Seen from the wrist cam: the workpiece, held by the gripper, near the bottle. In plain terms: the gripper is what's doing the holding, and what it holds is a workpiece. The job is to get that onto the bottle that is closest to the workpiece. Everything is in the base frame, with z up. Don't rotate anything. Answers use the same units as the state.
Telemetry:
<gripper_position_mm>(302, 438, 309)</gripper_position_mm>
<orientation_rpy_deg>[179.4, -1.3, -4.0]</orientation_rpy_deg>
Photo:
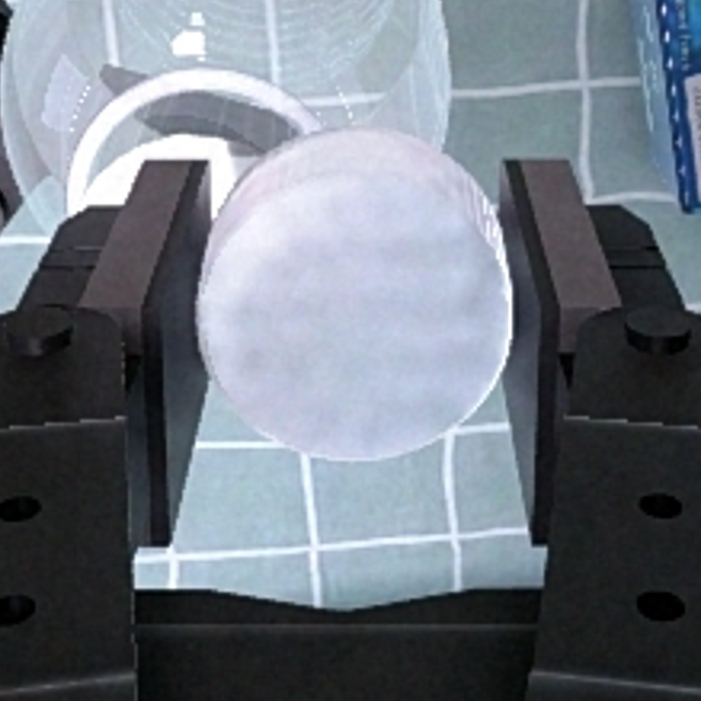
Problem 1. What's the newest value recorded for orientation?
[179.4, -1.3, -4.0]
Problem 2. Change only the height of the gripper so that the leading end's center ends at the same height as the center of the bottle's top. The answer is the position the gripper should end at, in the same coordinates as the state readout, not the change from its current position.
(302, 438, 307)
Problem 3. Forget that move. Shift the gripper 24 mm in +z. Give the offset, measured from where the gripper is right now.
(0, 0, 24)
